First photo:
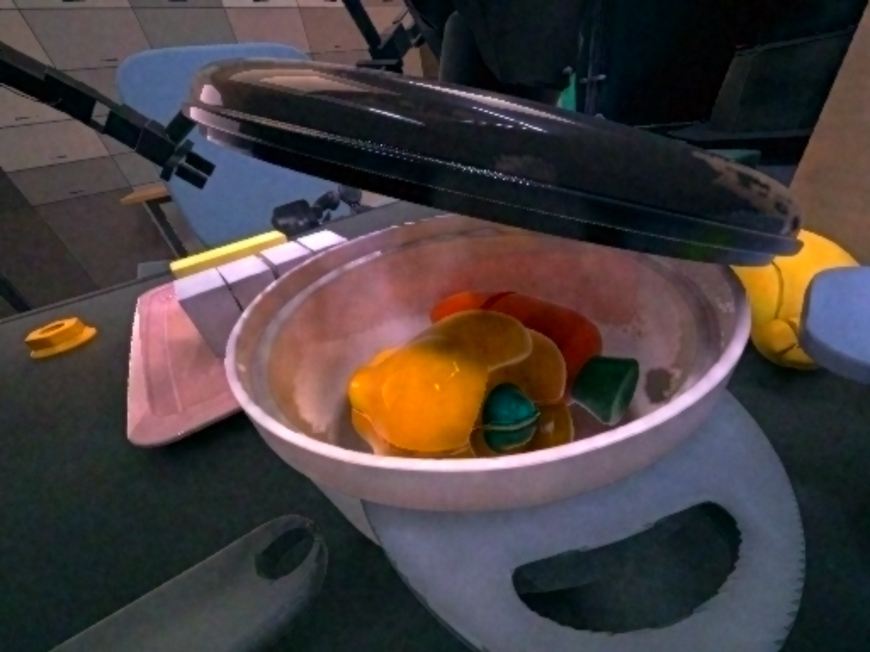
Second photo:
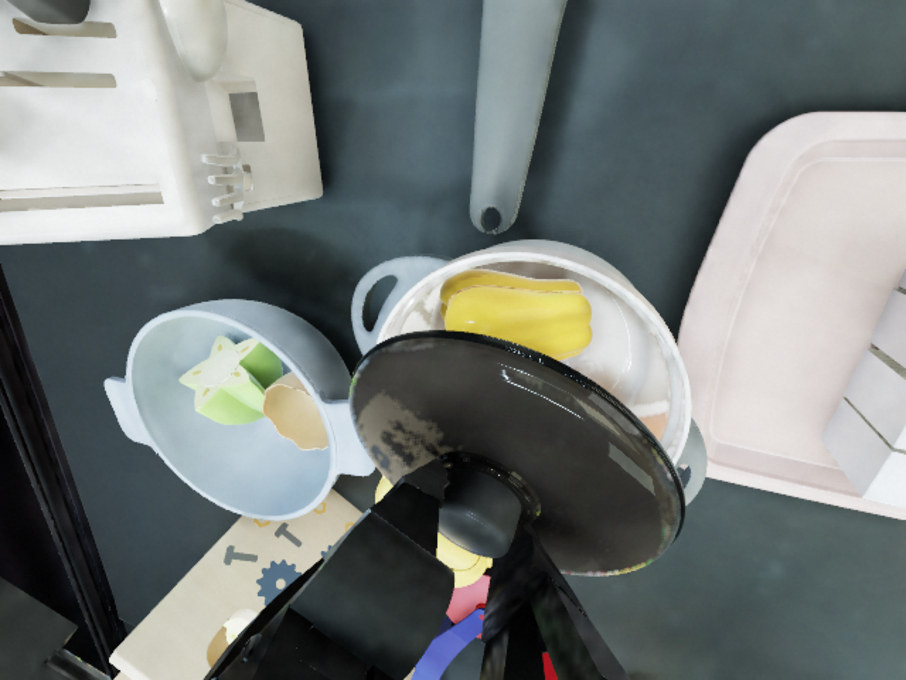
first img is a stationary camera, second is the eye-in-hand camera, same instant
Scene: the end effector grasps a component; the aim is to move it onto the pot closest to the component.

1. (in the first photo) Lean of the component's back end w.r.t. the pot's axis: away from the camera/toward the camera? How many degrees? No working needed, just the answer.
6° away

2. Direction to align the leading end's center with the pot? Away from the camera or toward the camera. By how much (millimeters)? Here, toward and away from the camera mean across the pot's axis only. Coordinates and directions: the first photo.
4.2 mm toward

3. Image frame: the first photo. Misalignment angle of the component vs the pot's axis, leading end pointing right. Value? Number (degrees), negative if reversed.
-20

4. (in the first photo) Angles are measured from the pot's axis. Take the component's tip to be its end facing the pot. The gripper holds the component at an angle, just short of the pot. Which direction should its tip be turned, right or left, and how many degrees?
Right, 20 degrees

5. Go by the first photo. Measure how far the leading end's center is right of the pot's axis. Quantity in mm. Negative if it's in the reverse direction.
7.6
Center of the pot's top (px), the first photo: [458, 268]
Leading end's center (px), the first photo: [480, 182]
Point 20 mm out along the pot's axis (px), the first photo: [448, 189]
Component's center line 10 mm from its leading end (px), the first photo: [491, 135]
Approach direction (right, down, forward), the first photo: [0.15, 0.82, 0.54]
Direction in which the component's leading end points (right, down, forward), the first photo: [-0.20, 0.86, 0.48]
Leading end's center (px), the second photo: [497, 459]
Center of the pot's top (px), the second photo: [515, 409]
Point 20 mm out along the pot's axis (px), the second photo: [505, 440]
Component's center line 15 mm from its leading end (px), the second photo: [480, 497]
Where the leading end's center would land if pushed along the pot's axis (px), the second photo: [508, 426]
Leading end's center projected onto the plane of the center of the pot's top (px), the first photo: [485, 258]
